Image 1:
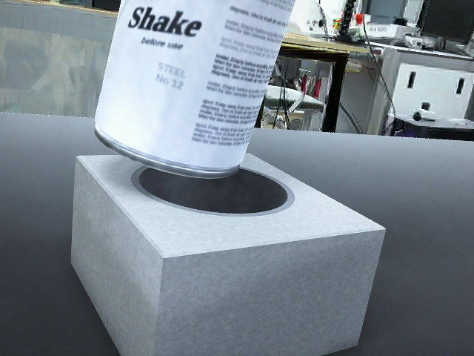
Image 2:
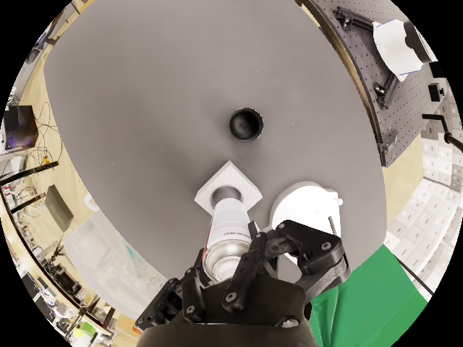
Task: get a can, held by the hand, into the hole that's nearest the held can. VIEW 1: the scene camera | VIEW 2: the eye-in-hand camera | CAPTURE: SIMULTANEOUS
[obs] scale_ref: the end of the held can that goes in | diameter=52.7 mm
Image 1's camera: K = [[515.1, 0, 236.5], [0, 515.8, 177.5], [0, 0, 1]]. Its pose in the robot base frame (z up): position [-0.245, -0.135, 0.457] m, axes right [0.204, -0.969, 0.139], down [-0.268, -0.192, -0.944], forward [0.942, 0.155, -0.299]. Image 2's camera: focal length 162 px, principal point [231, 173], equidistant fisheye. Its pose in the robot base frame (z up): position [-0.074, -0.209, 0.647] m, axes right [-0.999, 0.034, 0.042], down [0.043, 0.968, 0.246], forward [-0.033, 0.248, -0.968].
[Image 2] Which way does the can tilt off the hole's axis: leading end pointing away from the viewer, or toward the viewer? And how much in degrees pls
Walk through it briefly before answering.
If it were straight, the can would be seen about 28° from end-on
It's seen about 19° from end-on
Its rear end leans 28 - 19 = 9° toward the viewer, so its leading end points away from the viewer
Answer: 9° away

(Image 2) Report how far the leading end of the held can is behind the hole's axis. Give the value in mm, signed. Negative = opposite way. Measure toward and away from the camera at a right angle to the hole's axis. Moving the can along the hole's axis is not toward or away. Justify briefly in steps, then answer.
Image 2: leading end at [229, 212], hole at [226, 200]
Image 1: leading end at [168, 147], hole at [214, 184]
Let g be the gap along the axis, d the offset away from image 2's camera, and s the offset to the right in image 2
s ≈ 4.0 mm
In image 2 it looks 20.3 mm out along the axis: 0.41 g + 0.91 d - 0.02 s = 20.3
In image 1 it looks 10.7 mm out along the axis: 0.95 g + 0.06 d - 0.31 s = 10.7
Solving: g = 11.5 mm, d = 17.2 mm
Answer: 17.2
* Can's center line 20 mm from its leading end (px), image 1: [183, 93]
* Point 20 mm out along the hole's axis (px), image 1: [221, 130]
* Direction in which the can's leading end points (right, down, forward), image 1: [-0.30, 0.90, 0.31]
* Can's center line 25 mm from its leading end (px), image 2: [230, 218]
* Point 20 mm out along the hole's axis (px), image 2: [226, 206]
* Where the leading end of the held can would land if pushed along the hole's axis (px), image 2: [229, 209]
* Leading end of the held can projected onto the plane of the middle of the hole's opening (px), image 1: [165, 178]
